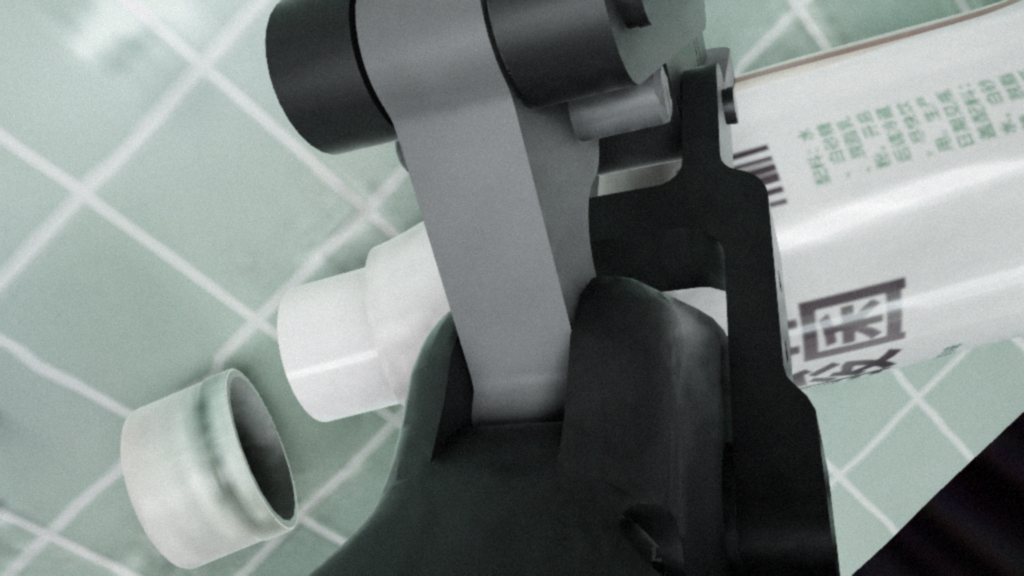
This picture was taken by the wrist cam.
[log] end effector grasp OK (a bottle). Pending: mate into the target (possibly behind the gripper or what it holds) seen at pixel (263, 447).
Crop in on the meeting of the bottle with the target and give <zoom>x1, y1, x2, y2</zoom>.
<zoom>80, 120, 490, 530</zoom>
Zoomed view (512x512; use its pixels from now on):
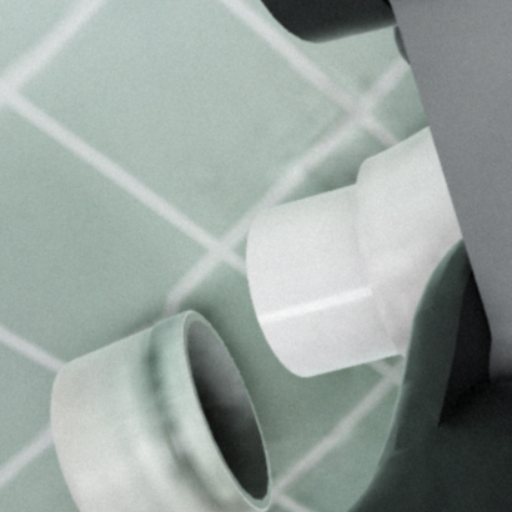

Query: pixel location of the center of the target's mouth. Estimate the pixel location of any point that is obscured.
(229,408)

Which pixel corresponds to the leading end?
(290,292)

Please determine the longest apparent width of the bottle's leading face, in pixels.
172 px

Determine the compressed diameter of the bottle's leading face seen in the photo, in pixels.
72 px

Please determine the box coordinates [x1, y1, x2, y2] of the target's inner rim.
[187, 320, 268, 500]

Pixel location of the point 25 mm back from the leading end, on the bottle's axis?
(425,256)

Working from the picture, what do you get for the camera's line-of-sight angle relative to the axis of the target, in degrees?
76.8°

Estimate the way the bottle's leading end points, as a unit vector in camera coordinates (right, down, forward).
[-0.96, 0.26, 0.14]

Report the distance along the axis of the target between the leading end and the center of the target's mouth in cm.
1.79 cm

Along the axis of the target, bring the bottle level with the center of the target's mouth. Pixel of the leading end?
(191,331)

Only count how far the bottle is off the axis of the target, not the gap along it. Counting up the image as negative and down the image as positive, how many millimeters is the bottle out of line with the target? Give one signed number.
-15.0 mm

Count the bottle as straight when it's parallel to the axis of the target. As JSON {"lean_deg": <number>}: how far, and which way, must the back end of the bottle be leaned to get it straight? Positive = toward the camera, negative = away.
{"lean_deg": -15.7}

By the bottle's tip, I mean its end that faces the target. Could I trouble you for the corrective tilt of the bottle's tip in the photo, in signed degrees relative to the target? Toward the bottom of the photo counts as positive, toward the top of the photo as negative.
+7.3°

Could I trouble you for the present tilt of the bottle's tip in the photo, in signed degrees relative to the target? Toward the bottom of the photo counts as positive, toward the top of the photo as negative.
-7.3°

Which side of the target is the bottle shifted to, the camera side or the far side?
The camera side, 5.2 mm.

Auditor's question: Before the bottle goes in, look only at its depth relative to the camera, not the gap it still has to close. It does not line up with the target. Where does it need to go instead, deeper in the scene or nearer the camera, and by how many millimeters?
Deeper in the scene, 5.2 mm
